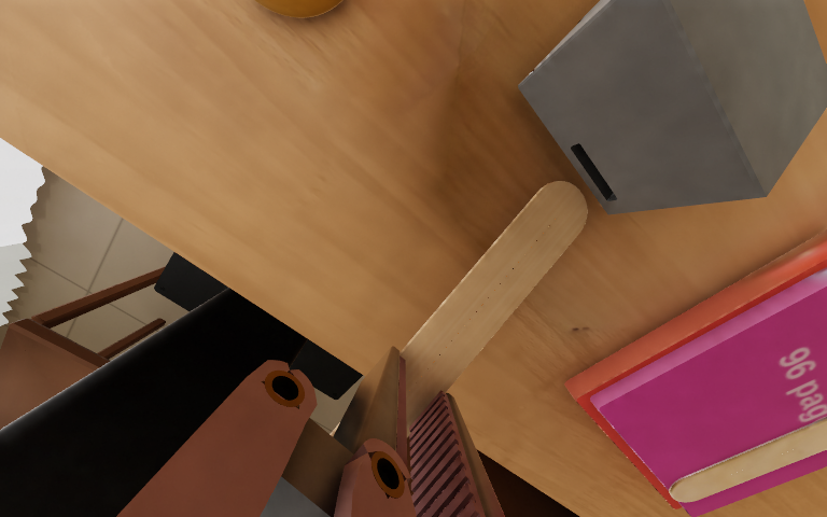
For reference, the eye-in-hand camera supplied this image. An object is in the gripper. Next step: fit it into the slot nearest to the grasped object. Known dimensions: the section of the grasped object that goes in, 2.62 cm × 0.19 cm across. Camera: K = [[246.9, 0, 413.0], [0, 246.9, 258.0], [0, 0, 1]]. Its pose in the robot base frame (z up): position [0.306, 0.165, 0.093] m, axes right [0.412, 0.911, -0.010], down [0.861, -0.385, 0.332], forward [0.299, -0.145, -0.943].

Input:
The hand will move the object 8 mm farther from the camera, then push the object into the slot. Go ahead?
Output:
Not yet. That move goes the wrong way. Tilt the object's rear end 6° closer to the camera, pivoting on its leading end. Turn it 3° clockwise, as seen from its rear end. Shift the object 8 mm closer to the camera. Then slide it straight in.

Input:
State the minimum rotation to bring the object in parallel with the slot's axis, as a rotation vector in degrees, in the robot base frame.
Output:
[-5, -3, -2]

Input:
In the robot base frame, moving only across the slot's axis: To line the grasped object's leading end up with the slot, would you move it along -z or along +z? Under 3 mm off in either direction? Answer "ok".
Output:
+z

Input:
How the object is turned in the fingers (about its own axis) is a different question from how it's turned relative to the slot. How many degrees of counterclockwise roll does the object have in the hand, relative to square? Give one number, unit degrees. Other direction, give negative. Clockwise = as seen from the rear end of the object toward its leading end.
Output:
-9

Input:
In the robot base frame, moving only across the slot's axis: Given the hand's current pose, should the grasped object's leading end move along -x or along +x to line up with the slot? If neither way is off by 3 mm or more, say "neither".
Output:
-x

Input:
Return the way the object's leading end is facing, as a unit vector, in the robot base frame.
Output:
[-0.36, 0.89, -0.29]

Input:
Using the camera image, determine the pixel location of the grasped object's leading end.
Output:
(578, 190)

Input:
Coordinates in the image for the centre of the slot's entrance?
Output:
(594, 173)

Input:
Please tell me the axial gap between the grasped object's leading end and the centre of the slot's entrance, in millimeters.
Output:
3

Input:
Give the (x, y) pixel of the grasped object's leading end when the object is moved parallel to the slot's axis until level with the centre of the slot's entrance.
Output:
(583, 184)

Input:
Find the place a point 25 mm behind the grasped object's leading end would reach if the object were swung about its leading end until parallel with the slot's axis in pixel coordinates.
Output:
(542, 233)
